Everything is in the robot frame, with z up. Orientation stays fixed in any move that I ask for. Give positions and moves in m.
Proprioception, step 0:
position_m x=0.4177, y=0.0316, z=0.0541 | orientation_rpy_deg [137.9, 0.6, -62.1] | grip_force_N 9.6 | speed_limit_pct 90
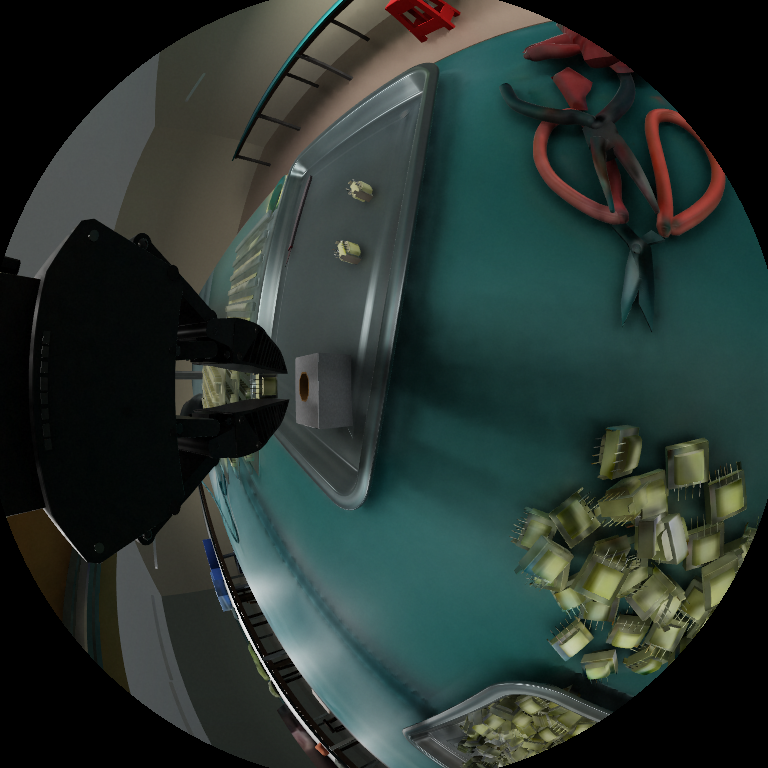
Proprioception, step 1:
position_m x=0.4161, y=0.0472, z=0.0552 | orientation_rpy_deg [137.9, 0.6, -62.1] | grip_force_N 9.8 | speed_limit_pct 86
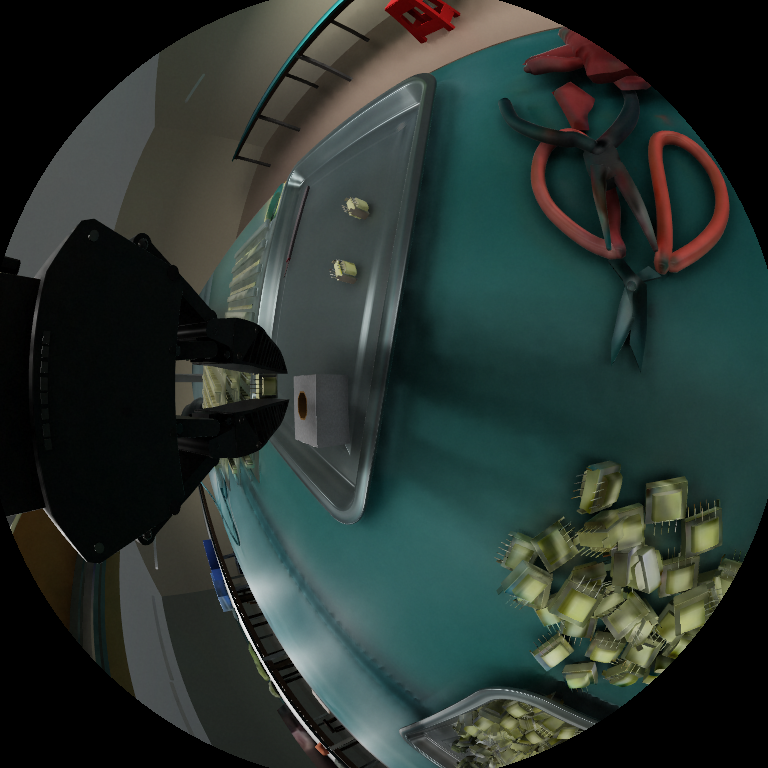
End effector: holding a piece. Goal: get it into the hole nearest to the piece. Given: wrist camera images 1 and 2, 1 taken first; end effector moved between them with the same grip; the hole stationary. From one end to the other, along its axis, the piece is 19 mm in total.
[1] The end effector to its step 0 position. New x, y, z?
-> x=0.4177, y=0.0316, z=0.0541
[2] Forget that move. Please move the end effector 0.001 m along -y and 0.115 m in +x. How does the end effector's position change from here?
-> x=0.1150, y=-0.0010, z=0.0000
